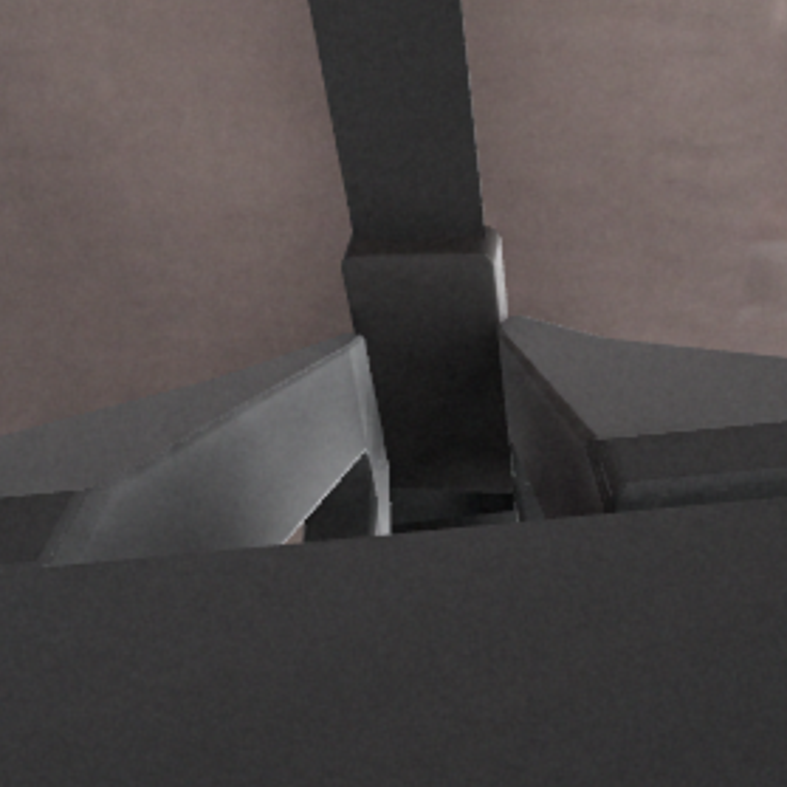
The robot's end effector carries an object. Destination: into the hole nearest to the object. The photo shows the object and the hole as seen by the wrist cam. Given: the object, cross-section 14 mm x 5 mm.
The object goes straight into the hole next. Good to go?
No. Turn the object 11.4° counterclockwise, as seen from its tail end. Then guide it straight in.
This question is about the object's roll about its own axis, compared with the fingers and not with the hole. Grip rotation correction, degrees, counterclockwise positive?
+9.3°
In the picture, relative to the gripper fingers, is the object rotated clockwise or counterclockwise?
It's rotated clockwise.
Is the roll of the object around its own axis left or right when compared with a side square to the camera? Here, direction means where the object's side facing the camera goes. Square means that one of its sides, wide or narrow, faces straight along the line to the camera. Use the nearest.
left
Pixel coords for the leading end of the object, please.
(454, 477)
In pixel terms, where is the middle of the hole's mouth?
(456, 482)
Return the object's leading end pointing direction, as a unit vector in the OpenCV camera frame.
[0.11, 0.73, 0.67]
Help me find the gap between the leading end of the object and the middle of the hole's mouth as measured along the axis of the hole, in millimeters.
1.3
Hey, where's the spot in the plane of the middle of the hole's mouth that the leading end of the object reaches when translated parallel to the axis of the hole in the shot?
(455, 486)
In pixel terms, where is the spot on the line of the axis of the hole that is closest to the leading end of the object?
(455, 474)
